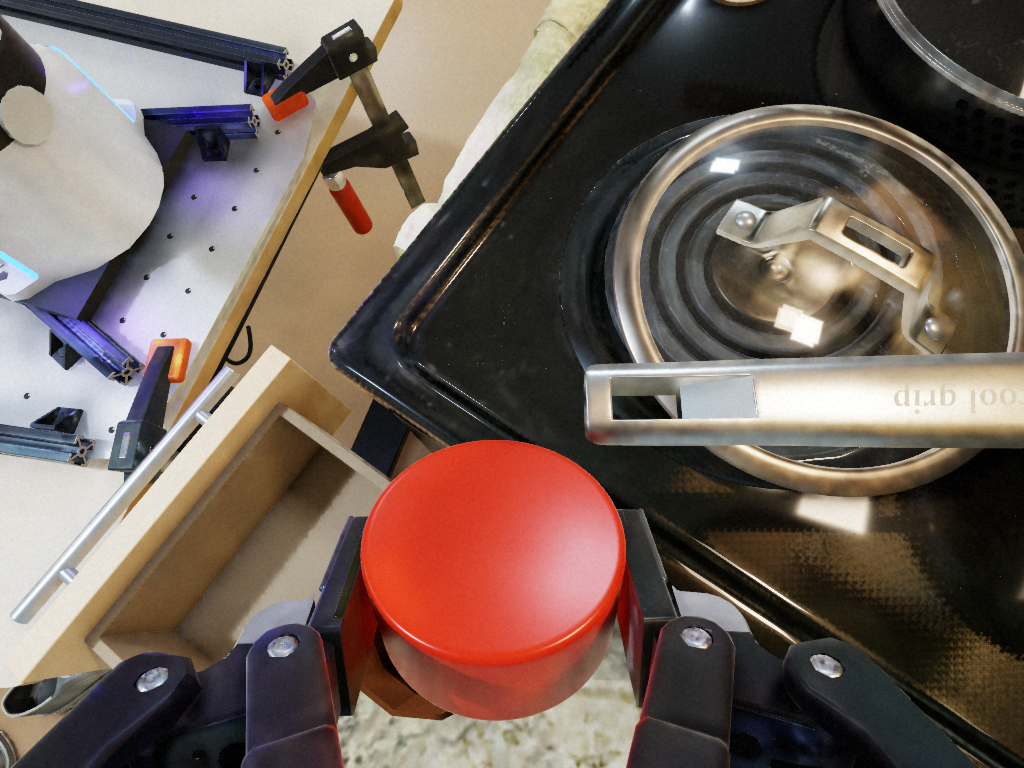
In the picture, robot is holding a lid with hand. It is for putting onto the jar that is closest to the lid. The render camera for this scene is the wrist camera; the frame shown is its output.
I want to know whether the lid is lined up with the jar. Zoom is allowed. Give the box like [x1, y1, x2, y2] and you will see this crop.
[200, 218, 750, 768]
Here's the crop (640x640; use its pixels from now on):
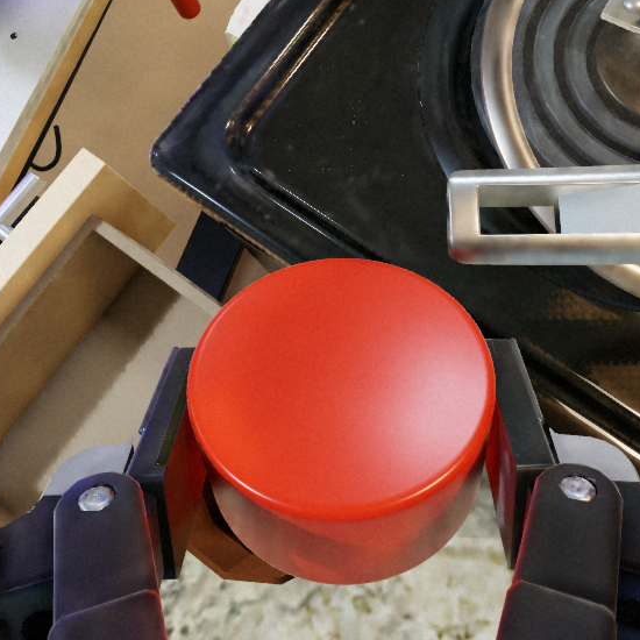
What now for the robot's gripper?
Swing the lid's rear end 3 degrees to the left and 28 degrees toward the bottom of the picture, pivoting on its leading end. Shift the lid 19.9 mm to the left and 3.9 mm toward the bottom of the picture. Then guide it straight on.
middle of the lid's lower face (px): [346, 446]
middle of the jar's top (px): [264, 463]
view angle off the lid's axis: 28 degrees
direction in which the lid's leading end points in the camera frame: [0.01, 0.73, 0.68]
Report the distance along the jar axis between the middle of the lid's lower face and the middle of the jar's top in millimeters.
Can't tell exactly when looking along the axis: roughly 10 to 29 mm. A side view would settle it.
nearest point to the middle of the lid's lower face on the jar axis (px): [249, 466]
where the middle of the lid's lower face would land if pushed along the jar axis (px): [352, 445]
